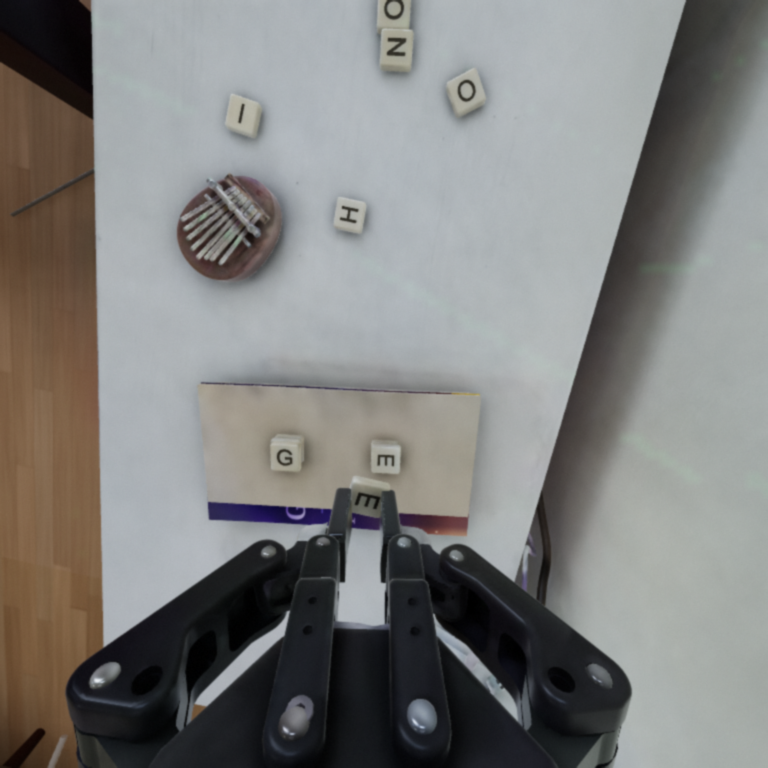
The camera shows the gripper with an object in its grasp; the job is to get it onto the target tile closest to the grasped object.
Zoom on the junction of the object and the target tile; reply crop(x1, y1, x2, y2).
crop(310, 390, 450, 530)
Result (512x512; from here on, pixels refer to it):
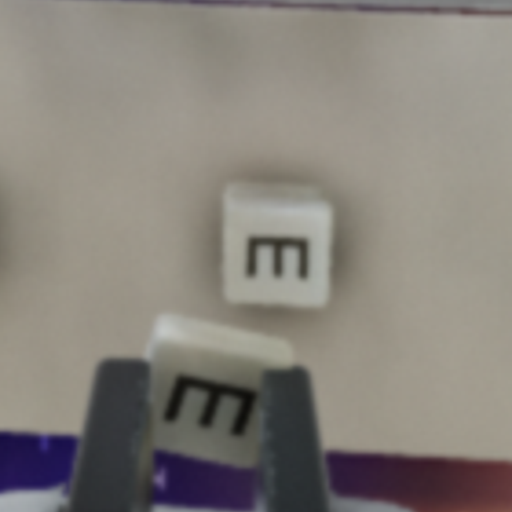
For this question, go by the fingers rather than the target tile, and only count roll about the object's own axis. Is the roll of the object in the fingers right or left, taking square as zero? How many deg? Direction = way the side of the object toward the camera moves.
right, 13°
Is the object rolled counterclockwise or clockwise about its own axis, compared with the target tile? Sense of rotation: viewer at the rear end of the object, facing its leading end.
clockwise
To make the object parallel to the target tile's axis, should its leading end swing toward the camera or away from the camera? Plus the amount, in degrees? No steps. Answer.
away, 9°
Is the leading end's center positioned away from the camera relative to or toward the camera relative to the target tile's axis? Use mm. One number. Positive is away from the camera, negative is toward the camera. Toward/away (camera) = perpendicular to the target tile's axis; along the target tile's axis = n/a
-5.6
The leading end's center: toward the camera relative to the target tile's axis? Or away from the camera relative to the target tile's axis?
toward
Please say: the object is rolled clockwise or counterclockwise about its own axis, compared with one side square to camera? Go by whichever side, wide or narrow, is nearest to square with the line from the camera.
clockwise
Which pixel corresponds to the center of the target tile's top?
(277, 257)
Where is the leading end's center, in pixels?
(208, 380)
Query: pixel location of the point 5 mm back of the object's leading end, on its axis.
(207, 405)
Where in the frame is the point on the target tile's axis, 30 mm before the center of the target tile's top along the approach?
(268, 339)
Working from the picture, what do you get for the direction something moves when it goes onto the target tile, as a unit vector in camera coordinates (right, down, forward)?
[0.05, -0.21, 0.98]
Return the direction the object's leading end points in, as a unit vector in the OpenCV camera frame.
[-0.02, -0.38, 0.93]
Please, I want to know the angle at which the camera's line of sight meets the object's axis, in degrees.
40°
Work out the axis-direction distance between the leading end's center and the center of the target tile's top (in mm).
53.9 mm
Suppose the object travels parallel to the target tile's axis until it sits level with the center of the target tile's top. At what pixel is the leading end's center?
(238, 223)
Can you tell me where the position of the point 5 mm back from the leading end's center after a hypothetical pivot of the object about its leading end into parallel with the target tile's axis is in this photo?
(204, 400)
